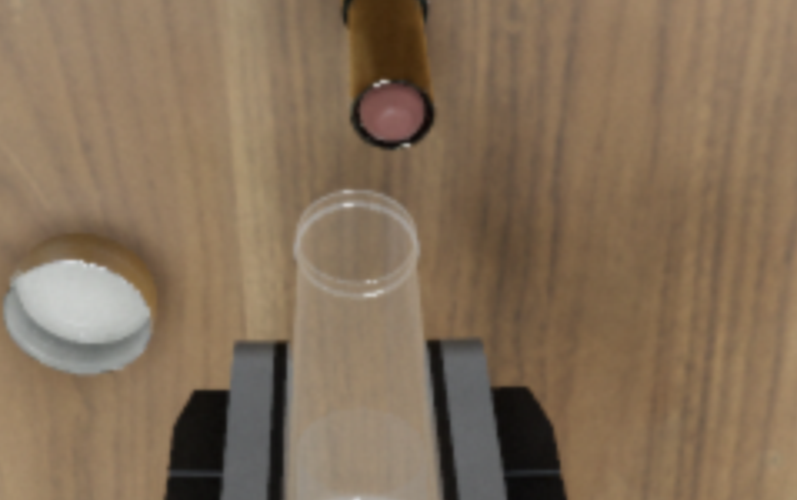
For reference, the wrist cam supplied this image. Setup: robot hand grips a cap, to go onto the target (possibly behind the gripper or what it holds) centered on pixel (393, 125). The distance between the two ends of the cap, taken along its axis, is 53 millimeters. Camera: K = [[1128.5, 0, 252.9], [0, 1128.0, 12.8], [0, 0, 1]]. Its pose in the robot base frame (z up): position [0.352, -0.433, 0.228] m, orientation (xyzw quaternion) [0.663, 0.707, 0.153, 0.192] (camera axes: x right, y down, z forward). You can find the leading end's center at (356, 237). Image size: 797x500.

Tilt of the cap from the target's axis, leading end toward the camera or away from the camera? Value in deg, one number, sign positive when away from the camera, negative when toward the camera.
-1

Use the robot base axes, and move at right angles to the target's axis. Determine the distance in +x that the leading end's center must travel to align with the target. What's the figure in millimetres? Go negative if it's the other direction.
0.8

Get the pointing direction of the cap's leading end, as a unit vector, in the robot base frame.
[-0.02, -0.01, -1.00]

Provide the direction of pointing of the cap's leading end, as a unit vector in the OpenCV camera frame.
[0.06, -0.49, 0.87]

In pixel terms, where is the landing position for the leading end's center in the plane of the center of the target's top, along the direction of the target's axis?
(353, 118)

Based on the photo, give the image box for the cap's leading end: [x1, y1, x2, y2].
[296, 189, 416, 283]

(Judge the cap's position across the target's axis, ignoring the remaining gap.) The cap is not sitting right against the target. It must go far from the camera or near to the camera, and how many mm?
Far from the camera, by 1.7 mm.

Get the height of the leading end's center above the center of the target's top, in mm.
32.1 mm

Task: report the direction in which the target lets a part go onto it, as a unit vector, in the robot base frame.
[0.00, 0.00, -1.00]

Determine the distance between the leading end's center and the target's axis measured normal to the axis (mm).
7.0 mm
